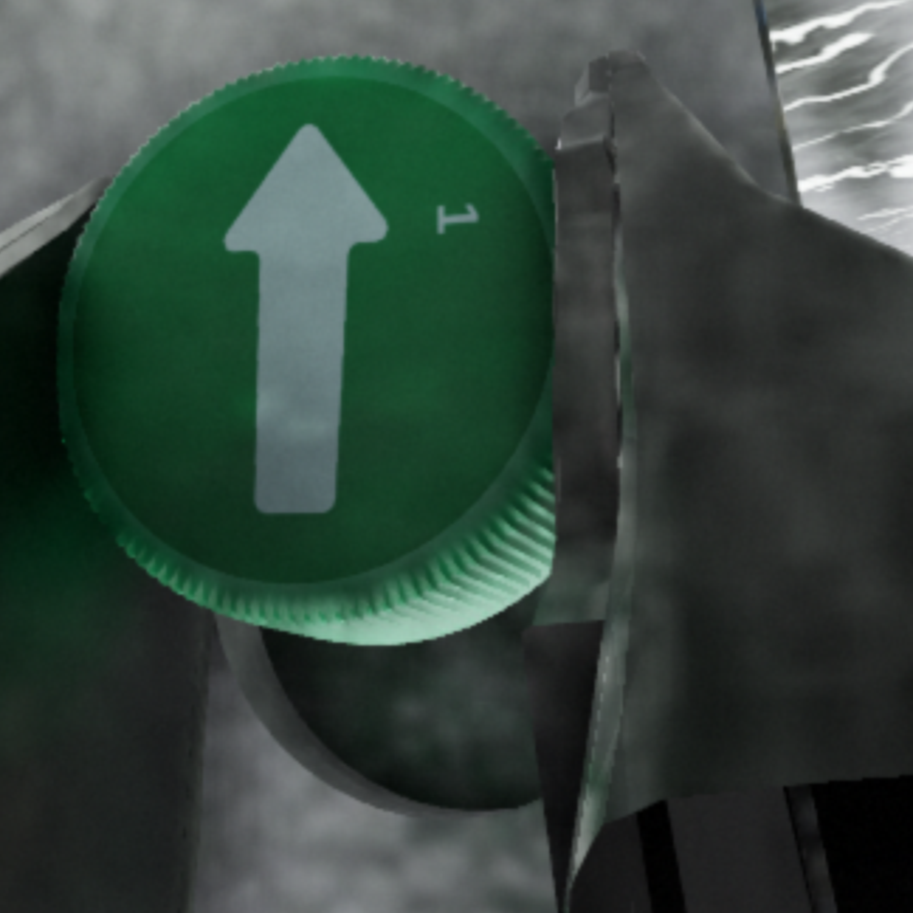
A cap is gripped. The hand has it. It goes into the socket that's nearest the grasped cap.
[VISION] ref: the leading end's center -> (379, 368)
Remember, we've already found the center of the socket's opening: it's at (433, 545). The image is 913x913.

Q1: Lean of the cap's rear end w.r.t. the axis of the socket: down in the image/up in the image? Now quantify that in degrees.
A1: 2° up
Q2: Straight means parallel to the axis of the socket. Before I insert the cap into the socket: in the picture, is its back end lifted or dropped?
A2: Lifted
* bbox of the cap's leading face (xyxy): [144, 126, 640, 643]
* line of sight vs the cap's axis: 21°
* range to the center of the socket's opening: 10.4 cm
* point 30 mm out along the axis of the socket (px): (261, 493)
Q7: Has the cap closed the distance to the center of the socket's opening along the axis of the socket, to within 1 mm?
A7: no
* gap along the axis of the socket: 17.3 mm
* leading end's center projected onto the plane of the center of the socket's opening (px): (458, 416)
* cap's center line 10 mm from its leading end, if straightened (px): (319, 332)
